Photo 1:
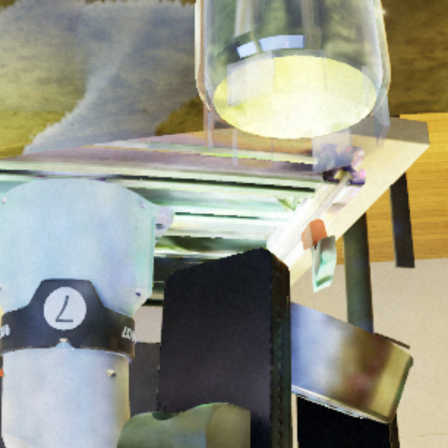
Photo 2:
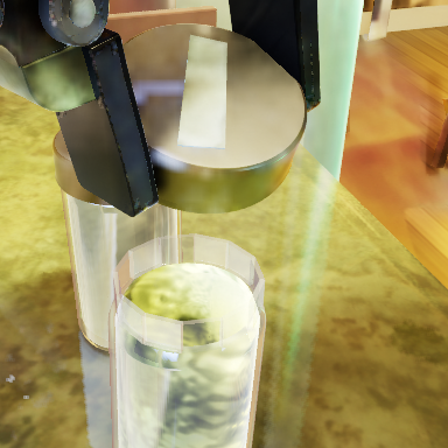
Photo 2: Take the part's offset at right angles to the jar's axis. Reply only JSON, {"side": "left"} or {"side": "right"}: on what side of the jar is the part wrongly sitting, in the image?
{"side": "right"}

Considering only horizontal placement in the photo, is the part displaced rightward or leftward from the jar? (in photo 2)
It's displaced rightward.

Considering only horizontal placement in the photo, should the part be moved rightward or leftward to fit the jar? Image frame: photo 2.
It should be moved leftward.

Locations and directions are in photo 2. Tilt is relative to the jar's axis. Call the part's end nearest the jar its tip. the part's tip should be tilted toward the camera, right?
yes

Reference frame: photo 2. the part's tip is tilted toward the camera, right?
no

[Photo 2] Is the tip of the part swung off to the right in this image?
No.

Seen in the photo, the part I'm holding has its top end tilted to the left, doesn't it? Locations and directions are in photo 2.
No

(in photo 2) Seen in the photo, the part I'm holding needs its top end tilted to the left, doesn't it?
Yes
